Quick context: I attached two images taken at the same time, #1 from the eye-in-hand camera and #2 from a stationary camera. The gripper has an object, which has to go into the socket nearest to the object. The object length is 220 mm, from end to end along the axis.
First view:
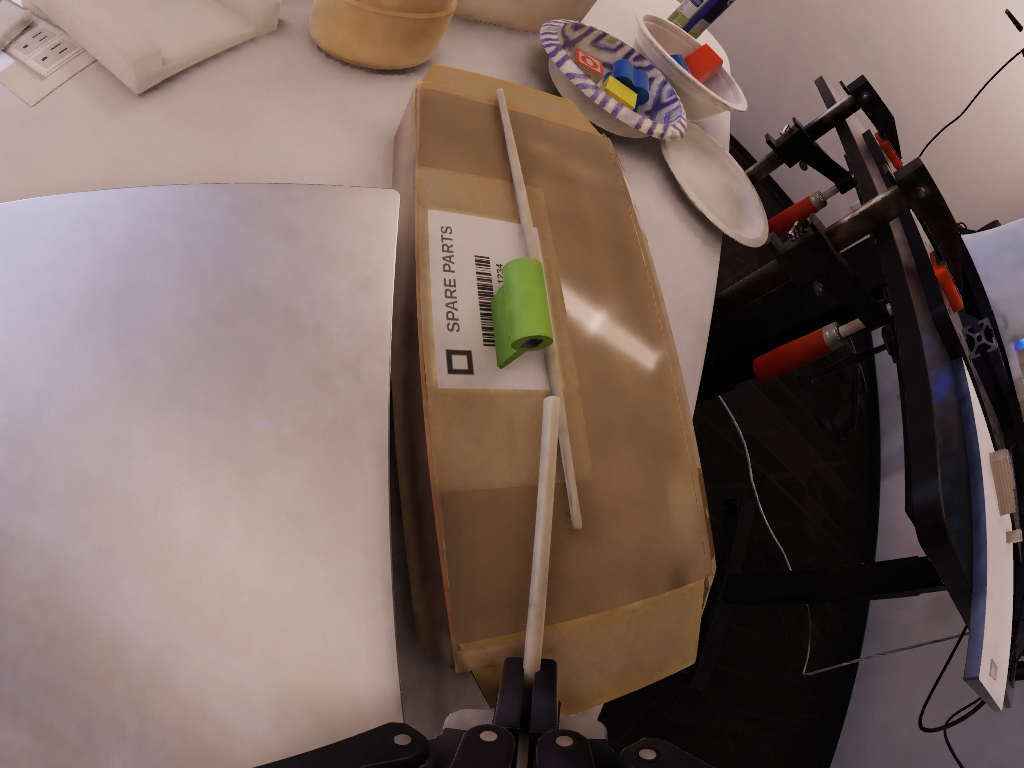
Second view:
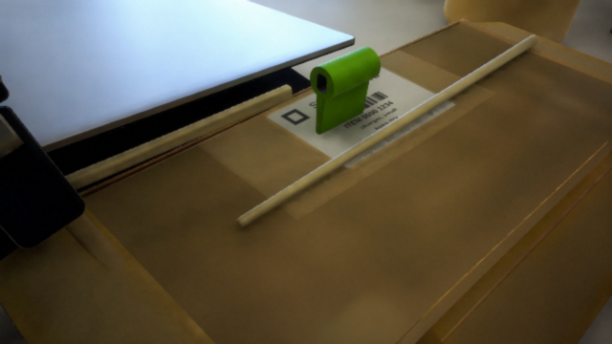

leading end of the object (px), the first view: (551, 397)
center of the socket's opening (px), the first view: (532, 343)
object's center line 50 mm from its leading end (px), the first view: (541, 566)
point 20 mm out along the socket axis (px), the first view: (539, 404)
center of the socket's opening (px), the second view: (321, 83)
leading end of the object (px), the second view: (289, 91)
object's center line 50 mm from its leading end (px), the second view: (164, 142)
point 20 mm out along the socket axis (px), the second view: (284, 99)
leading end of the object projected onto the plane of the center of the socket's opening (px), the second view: (326, 75)
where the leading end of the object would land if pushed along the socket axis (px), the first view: (543, 339)
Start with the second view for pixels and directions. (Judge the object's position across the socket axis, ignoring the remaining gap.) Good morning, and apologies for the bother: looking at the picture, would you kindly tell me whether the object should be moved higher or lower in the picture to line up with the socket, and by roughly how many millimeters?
Lower, by 2.0 mm
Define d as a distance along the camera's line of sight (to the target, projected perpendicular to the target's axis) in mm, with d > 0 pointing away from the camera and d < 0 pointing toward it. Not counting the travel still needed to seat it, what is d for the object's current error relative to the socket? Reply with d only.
-4.2
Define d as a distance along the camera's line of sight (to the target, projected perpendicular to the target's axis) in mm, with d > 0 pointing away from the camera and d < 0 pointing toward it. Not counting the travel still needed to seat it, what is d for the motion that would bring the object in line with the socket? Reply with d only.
4.2
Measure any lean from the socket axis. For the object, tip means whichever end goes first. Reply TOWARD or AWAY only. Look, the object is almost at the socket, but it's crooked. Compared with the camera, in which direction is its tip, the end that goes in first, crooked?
TOWARD
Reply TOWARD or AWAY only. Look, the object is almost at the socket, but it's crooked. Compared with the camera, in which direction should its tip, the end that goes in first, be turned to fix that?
AWAY
